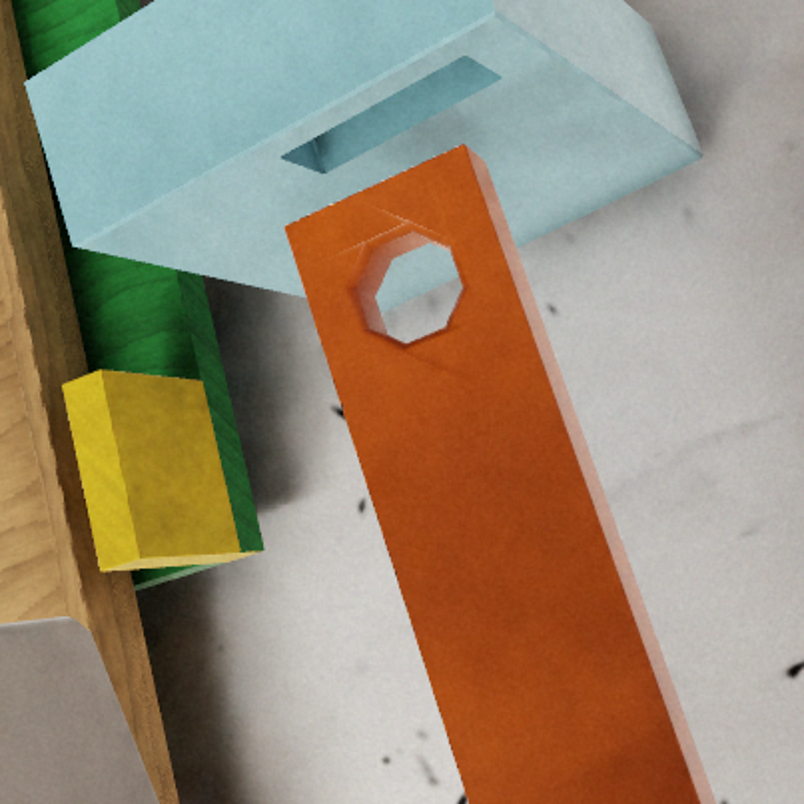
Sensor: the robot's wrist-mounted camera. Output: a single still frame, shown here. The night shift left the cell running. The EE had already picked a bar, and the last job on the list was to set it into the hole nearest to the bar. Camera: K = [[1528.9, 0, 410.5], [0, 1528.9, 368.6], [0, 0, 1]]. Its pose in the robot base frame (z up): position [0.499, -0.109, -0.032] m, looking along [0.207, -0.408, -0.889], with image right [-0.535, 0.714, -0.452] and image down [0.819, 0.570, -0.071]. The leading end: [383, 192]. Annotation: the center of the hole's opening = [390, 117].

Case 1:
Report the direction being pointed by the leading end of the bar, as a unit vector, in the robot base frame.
[-0.54, -0.84, -0.01]
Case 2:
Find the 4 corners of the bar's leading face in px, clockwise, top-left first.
[282, 225], [463, 142], [485, 159], [310, 239]
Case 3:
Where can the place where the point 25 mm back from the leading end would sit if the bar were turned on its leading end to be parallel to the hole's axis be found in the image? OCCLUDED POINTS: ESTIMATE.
[451, 387]
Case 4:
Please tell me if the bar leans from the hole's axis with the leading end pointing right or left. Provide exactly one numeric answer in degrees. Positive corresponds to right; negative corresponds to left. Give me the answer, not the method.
0
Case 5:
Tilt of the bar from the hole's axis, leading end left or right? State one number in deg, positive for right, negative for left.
0
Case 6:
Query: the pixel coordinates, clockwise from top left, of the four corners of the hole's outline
[278, 157], [465, 54], [503, 77], [324, 174]
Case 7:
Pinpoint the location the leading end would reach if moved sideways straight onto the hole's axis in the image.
[418, 196]
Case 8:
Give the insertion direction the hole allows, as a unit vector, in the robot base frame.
[-0.54, -0.84, 0.00]
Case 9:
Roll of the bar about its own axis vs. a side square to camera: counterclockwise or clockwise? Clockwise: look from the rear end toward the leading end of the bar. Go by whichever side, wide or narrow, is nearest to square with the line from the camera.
counterclockwise
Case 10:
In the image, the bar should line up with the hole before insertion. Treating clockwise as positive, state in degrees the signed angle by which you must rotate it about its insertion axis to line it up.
-7°
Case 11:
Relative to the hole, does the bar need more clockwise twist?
No.
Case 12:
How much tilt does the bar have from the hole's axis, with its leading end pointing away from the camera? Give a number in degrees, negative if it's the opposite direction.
+1
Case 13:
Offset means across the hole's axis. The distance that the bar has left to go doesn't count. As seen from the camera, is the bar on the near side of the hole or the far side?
near
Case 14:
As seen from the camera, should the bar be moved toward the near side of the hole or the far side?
far
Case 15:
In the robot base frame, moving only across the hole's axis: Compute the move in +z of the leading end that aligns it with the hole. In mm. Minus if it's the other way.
-6
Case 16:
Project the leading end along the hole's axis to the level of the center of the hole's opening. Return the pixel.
[355, 112]
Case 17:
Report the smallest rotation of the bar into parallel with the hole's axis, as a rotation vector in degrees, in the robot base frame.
[-1, 0, 0]
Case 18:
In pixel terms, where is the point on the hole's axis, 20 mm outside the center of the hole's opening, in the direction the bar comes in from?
[442, 264]
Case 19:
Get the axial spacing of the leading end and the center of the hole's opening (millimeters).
11 mm
